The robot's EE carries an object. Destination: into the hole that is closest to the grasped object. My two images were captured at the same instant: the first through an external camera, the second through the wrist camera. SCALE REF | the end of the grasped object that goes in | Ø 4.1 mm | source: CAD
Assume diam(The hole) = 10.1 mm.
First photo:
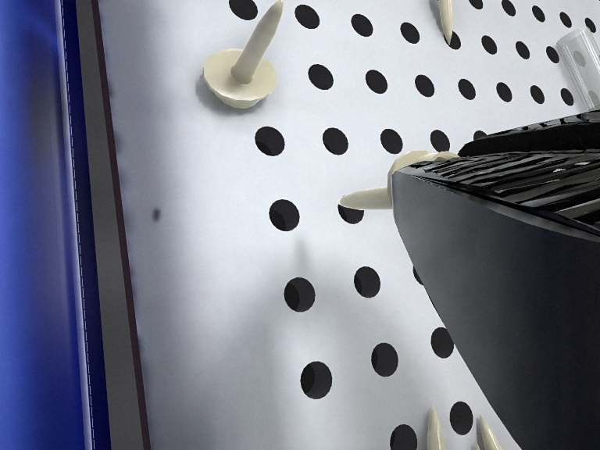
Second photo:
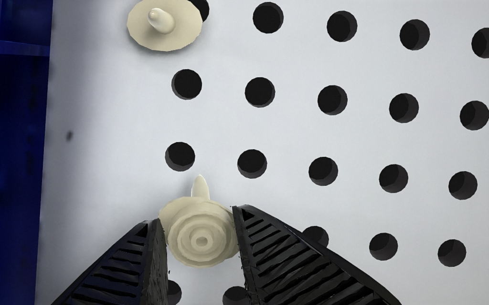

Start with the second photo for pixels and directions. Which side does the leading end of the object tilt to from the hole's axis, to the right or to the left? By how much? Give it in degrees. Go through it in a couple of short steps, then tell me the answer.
Leading end at [199, 173]
30 mm back along its center line: [201, 223]
If it were straight, that would be at [194, 195]
The difference has a component of 6.3 px to the right
At about 3.86 px/mm, that's 6.3 / 3.86 = 1.6 mm
Its rear end leans asin(1.6 / 30) = 3° that way, so its leading end points to the left
=> Left, 3°
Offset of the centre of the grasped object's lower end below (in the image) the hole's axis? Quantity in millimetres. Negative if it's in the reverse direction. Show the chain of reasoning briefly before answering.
Leading end at [199, 173], hole at [180, 156]
Gap along the axis ≈ 17.3 mm
Pushed straight in, it lands at [201, 164]
Its miss has a component of 7.6 px toward the bottom of the picture
Scale that way ≈ 2.91 px/mm
Offset = 7.6 / 2.91 = 2.6 mm
=> 2.6
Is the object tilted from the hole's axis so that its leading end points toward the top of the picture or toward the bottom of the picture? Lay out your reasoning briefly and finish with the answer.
Leading end at [199, 173]
30 mm back along its center line: [201, 223]
If it were straight, that would be at [194, 195]
The difference has a component of 29.8 px toward the bottom of the picture
At about 3.75 px/mm, that's 29.8 / 3.75 = 7.9 mm
Its rear end leans asin(7.9 / 30) = 15° that way, so its leading end points toward the top of the picture
=> Up
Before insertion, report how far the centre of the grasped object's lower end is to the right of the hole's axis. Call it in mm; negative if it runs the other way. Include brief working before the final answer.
Leading end at [199, 173], hole at [180, 156]
Gap along the axis ≈ 17.3 mm
Pushed straight in, it lands at [201, 164]
Its miss has a component of 21.6 px to the right
Scale that way ≈ 2.96 px/mm
Offset = 21.6 / 2.96 = 7.3 mm
=> 7.3
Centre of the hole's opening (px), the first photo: [284, 215]
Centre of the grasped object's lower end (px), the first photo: [334, 202]
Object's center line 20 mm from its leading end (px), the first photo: [385, 198]
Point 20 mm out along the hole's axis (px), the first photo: [314, 194]
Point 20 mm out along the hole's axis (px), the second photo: [174, 166]
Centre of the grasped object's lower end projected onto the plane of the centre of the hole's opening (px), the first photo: [307, 218]
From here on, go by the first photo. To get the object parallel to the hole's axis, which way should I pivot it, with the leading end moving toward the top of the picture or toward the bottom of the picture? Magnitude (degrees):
Down, 14°
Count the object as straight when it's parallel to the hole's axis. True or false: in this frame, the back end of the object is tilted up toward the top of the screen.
False
